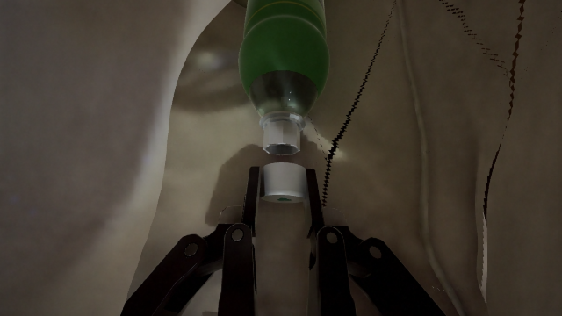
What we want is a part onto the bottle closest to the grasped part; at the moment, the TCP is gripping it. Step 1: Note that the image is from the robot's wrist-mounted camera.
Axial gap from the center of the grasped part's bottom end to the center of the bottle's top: 12.9 mm
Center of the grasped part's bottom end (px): [284, 170]
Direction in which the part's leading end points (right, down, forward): [0.04, -0.91, 0.40]
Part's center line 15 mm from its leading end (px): [283, 193]
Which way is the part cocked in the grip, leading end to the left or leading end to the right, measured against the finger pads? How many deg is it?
Right, 1.2°
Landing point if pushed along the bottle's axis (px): [284, 152]
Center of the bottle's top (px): [281, 150]
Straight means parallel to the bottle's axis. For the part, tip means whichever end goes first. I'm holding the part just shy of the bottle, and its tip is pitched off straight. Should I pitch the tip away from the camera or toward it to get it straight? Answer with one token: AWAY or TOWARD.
TOWARD
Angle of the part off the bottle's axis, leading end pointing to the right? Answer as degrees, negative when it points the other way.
0.4
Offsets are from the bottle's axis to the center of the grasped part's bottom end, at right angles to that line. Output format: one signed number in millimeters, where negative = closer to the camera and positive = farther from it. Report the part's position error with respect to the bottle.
5.3
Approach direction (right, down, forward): [0.03, -0.95, 0.30]
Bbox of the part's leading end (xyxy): [261, 162, 306, 177]
